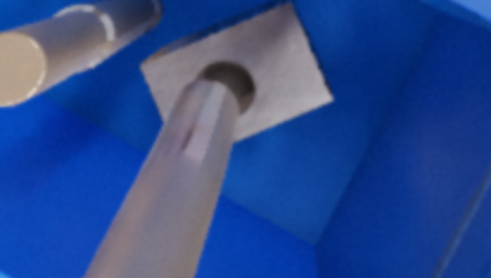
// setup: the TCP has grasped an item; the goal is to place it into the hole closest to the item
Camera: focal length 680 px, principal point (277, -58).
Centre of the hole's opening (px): (224, 90)
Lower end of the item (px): (207, 106)
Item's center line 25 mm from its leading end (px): (191, 146)
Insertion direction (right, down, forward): [0.02, 0.01, 1.00]
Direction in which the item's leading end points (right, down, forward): [0.06, -0.18, 0.98]
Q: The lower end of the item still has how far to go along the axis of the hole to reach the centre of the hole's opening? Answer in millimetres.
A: Can't tell exactly from nearly end-on: roughly 20 to 44 mm. A look from the side would settle it.
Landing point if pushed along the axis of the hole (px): (216, 89)
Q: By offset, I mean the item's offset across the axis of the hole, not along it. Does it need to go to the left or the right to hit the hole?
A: right
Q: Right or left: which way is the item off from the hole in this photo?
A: It's off to the left.
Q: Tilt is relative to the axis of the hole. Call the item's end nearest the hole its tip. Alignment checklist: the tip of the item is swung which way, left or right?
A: right
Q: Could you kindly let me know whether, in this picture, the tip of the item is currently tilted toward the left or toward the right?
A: The tip is tilted toward the right.
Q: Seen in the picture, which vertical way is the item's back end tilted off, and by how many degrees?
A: Down, 11°
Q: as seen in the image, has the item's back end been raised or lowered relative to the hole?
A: it's been lowered.
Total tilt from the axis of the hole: 11°
